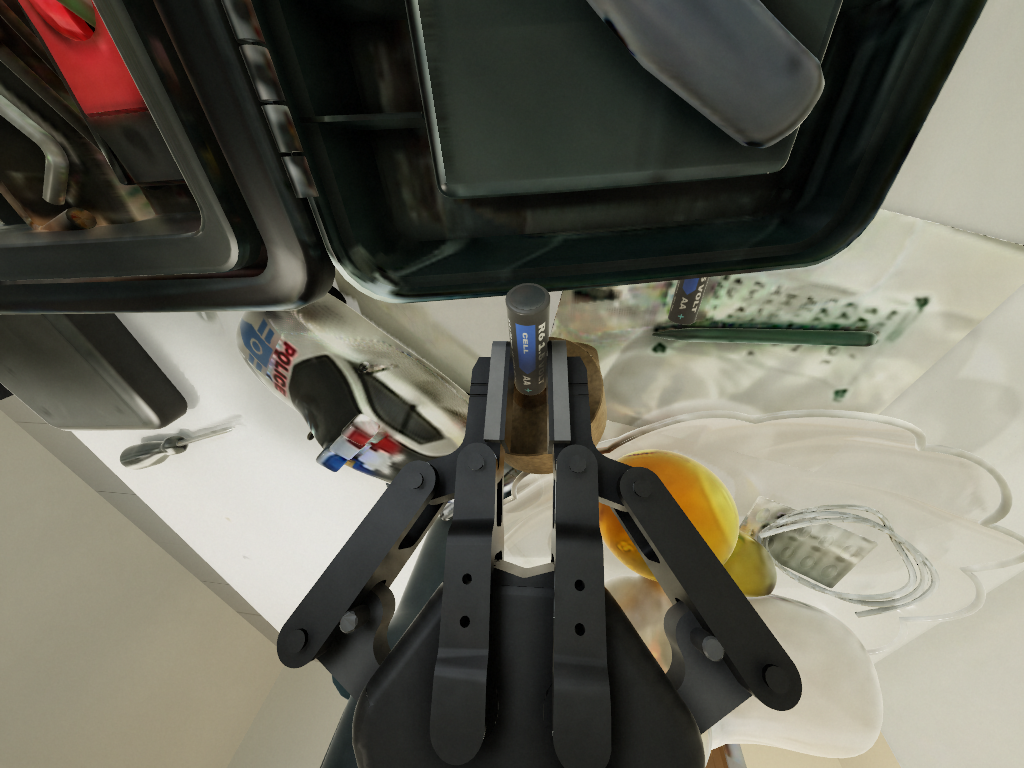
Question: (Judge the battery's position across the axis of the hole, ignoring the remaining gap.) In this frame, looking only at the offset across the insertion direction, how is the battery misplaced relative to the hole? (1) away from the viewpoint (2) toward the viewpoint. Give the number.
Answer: 2
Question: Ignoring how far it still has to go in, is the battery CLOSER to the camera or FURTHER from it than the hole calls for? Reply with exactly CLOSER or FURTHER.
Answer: CLOSER
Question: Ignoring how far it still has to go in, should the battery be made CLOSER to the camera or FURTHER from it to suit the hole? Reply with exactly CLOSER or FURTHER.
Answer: FURTHER
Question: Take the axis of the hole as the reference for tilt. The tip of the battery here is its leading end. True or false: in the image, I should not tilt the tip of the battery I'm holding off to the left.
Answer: True
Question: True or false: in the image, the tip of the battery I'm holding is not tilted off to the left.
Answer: False
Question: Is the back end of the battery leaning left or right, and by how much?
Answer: Right, 12°
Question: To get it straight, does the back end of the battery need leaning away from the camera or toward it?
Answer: Away from the camera
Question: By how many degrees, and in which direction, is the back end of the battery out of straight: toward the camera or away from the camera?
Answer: 5°, toward the camera
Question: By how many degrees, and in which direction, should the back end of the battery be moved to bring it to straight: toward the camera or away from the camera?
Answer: 5°, away from the camera
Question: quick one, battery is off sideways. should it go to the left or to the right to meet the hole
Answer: to the left
